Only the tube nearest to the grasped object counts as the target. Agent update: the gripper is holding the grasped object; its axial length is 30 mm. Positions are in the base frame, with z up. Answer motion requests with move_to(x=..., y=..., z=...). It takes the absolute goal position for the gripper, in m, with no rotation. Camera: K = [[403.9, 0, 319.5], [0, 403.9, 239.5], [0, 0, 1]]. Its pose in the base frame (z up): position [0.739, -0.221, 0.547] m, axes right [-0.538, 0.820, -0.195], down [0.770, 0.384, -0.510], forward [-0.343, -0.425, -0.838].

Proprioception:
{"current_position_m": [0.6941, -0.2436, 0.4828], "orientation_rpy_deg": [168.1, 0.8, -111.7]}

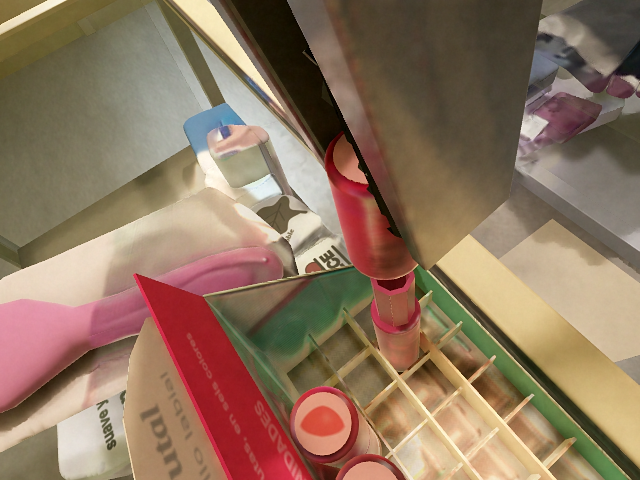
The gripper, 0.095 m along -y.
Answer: move_to(x=0.6941, y=-0.3386, z=0.4828)
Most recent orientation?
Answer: [168.1, 0.8, -111.7]
